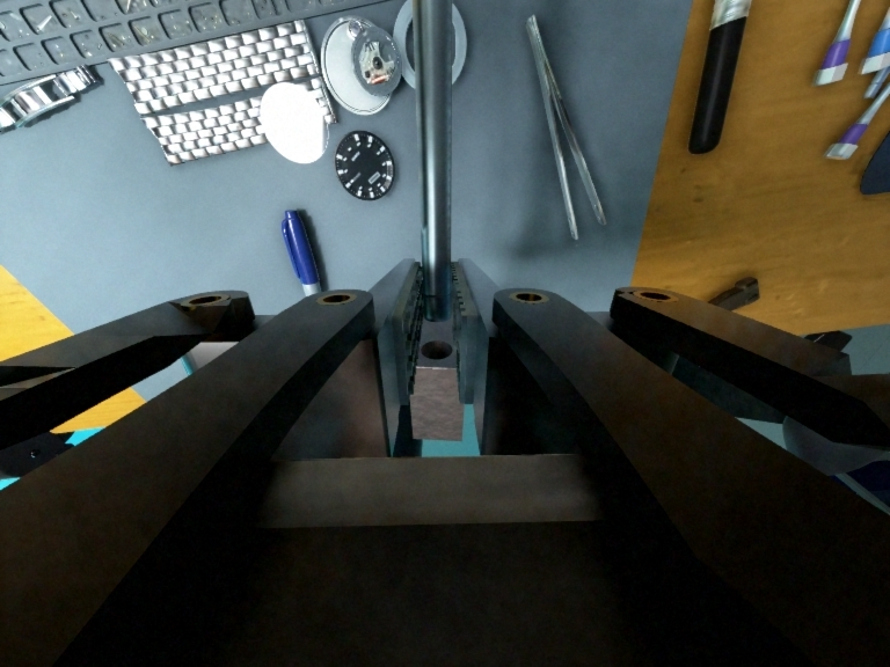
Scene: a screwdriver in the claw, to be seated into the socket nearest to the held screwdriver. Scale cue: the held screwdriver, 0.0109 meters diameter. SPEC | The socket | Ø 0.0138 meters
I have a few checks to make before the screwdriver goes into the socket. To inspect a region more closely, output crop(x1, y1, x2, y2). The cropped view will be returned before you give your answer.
crop(340, 190, 520, 370)
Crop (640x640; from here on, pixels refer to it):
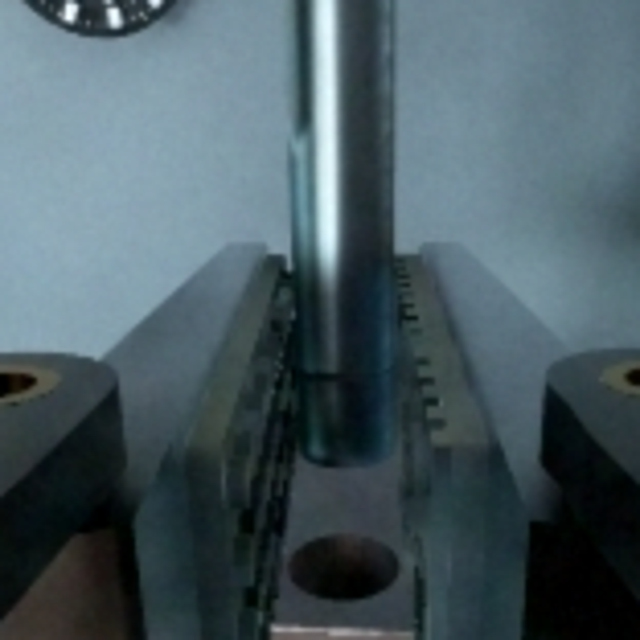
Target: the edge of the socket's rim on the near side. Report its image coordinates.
(344, 601)
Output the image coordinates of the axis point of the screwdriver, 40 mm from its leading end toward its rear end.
(340, 69)
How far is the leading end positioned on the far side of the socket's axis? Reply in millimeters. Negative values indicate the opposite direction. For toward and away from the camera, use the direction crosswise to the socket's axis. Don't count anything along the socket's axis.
0.0
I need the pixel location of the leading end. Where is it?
(346, 452)
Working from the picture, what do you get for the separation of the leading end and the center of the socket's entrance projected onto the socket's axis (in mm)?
16.3 mm
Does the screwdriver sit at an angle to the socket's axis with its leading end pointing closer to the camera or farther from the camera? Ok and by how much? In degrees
Closer, 9°
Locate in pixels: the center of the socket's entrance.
(344, 566)
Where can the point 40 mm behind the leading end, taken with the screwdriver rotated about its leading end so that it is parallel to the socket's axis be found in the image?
(343, 76)
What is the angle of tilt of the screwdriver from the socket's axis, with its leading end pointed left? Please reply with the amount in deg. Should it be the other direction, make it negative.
0
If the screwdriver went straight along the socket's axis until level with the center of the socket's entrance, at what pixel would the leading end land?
(347, 566)
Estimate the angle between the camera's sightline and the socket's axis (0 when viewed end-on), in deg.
53°
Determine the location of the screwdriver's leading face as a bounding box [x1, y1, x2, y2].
[298, 435, 393, 470]
